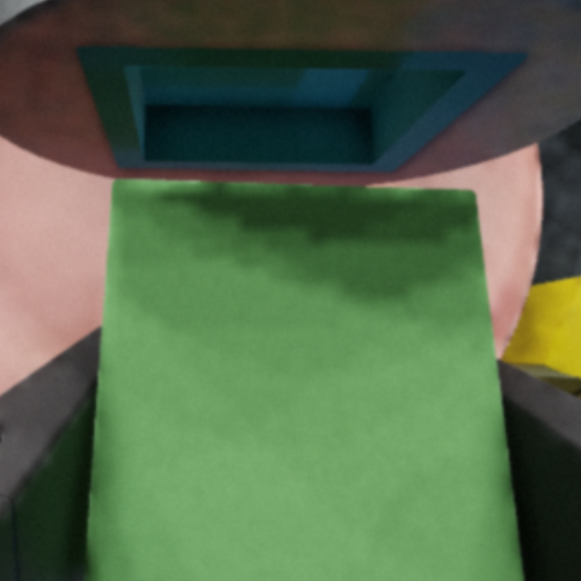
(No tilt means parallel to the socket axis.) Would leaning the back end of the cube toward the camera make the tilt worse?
Yes
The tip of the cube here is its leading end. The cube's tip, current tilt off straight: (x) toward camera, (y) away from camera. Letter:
y
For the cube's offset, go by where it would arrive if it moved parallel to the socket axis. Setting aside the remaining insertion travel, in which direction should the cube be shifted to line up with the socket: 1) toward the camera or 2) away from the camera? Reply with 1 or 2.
2
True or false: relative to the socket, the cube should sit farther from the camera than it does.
True
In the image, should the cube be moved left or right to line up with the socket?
Right
